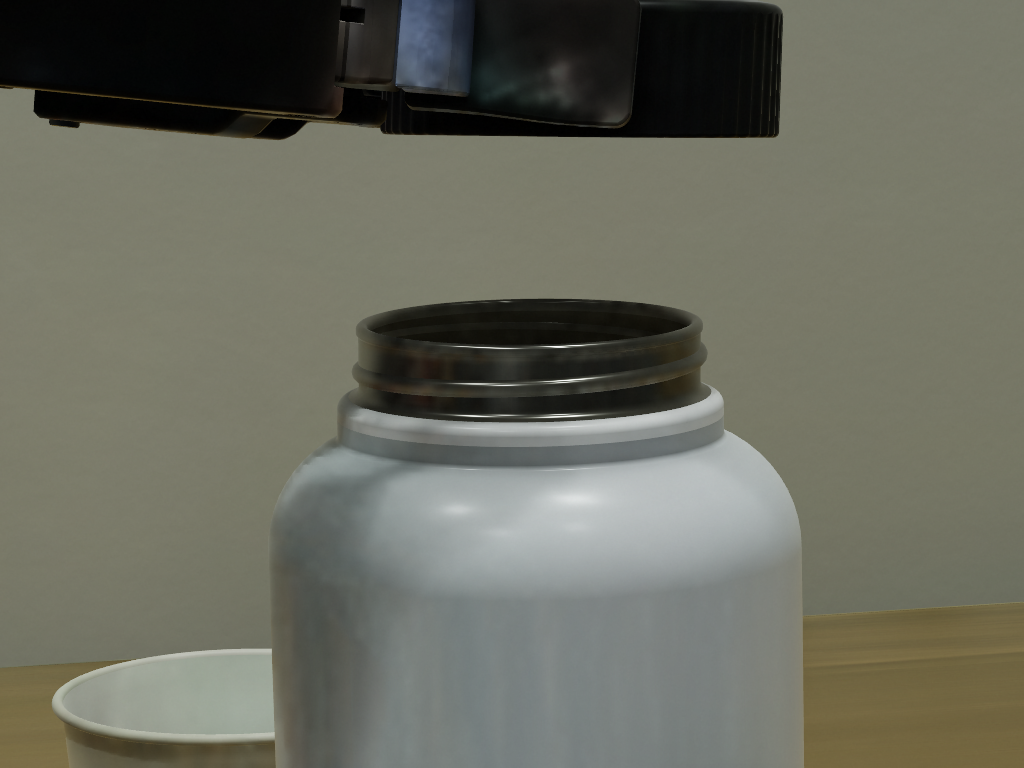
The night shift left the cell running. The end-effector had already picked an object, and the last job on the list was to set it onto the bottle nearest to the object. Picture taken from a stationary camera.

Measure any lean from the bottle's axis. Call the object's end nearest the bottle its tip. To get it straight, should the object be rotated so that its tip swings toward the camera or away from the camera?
Away from the camera
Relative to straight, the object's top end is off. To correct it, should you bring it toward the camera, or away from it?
toward
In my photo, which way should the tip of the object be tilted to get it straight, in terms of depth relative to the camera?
Away from the camera
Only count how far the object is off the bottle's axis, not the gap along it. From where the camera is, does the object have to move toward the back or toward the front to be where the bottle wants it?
front
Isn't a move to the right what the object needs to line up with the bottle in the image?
No
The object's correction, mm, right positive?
-8.9 mm
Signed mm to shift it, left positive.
8.9 mm
